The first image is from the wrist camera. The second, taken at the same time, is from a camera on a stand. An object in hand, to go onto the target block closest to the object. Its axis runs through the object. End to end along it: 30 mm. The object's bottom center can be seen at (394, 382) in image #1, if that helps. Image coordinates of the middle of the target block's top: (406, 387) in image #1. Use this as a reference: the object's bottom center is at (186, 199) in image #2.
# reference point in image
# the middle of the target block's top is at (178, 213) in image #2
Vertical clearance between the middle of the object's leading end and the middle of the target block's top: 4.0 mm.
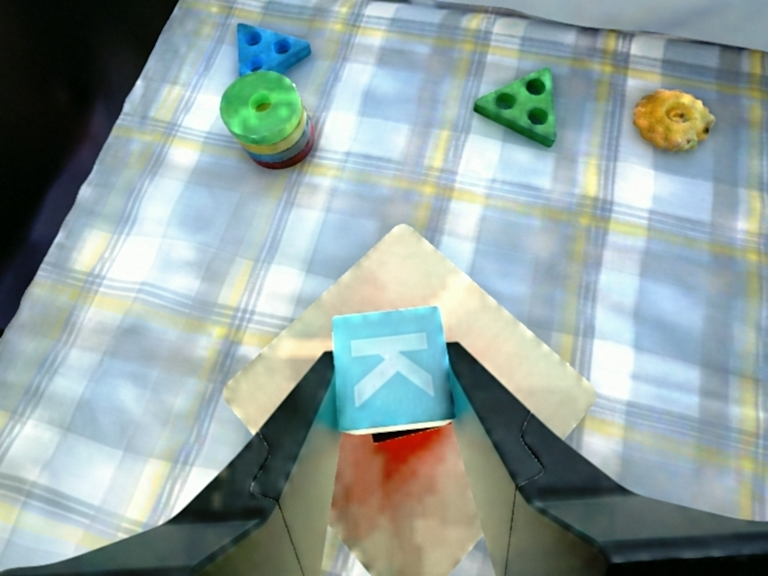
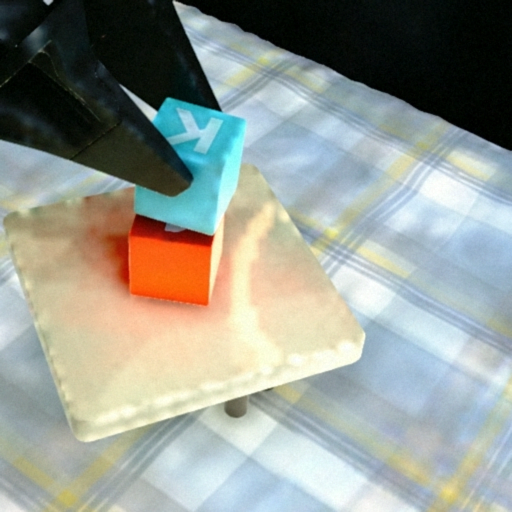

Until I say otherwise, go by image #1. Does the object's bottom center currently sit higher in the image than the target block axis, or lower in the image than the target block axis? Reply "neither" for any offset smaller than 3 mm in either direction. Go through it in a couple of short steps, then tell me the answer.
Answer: Bottom at (394, 382), target block at (406, 387)
Gap along the axis ≈ 4.0 mm
Pushed straight on, it lands at (395, 383)
Its miss has a component of 4.2 px toward the top of the picture
Scale that way ≈ 3.12 px/mm
Offset = 4.2 / 3.12 = 1.3 mm
Answer: neither

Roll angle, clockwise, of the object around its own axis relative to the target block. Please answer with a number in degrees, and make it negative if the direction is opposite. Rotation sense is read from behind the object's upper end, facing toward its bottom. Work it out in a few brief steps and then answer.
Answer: Across its bottom, its midline runs from (349, 386) to (439, 377)
Matched to the target block, that would run from (350, 393) to (438, 371)
So it's rolled about 8° clockwise
Answer: 8

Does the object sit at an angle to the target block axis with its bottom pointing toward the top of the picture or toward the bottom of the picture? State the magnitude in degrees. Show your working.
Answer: Bottom at (394, 382)
30 mm back along its center line: (391, 365)
If it were straight, that would be at (392, 372)
The difference has a component of 6.8 px toward the top of the picture
At about 4.02 px/mm, that's 6.8 / 4.02 = 1.7 mm
Its upper end leans asin(1.7 / 30) = 3° that way, so its bottom points toward the bottom of the picture
Answer: 3° down

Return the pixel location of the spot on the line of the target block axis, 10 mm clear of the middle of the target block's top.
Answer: (407, 384)

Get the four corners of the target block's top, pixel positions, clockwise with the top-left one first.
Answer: (352, 354), (438, 333), (463, 421), (373, 445)

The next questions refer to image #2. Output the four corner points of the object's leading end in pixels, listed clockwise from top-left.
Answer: (161, 164), (237, 186), (213, 237), (132, 213)

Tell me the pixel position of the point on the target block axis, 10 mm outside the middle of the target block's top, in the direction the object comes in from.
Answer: (178, 191)

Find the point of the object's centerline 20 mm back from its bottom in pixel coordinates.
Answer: (191, 155)

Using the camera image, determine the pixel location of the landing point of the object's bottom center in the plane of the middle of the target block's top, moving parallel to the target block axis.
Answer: (186, 207)
